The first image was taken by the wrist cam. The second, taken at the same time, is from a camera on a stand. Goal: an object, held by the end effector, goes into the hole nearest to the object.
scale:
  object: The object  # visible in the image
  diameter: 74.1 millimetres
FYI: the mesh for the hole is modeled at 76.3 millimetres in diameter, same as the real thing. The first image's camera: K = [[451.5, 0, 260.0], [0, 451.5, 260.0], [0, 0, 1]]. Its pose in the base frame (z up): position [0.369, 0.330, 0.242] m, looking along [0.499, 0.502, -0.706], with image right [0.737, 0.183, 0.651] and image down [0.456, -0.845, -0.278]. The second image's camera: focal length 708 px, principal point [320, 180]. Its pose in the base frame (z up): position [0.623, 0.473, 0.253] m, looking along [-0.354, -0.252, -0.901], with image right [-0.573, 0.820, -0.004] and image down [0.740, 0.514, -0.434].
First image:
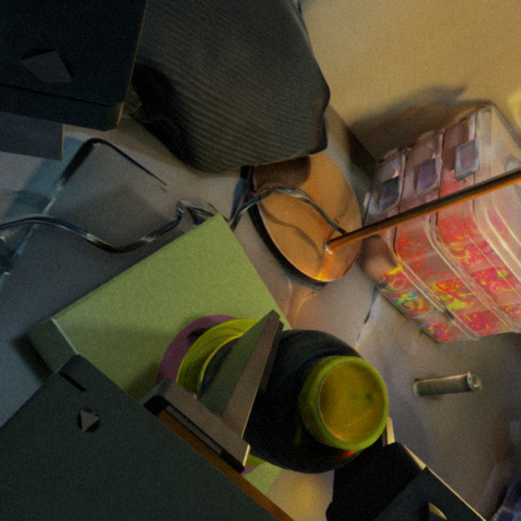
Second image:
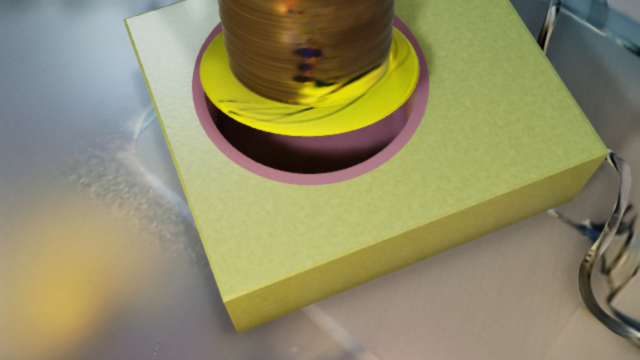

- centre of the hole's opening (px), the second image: [310, 78]
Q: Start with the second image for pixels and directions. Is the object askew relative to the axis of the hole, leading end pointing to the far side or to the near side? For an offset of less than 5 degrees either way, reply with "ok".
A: near side
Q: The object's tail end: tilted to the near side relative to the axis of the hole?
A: no
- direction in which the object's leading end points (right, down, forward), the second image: [0.01, 0.71, 0.71]
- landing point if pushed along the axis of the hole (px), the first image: [231, 391]
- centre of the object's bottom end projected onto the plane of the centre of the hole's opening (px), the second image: [310, 85]
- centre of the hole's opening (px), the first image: [227, 393]
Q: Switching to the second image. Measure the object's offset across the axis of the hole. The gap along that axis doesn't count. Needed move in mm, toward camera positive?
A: -3.2 mm
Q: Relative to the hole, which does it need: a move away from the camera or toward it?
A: away
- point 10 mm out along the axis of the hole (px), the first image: [238, 391]
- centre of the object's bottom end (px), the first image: [246, 389]
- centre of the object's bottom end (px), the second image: [309, 65]
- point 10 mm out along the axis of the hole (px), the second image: [310, 62]
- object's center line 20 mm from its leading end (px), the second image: [308, 13]
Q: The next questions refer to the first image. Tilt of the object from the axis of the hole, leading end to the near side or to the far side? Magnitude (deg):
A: far side, 19 degrees
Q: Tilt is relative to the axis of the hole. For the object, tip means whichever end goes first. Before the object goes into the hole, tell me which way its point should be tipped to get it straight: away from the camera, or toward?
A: Toward
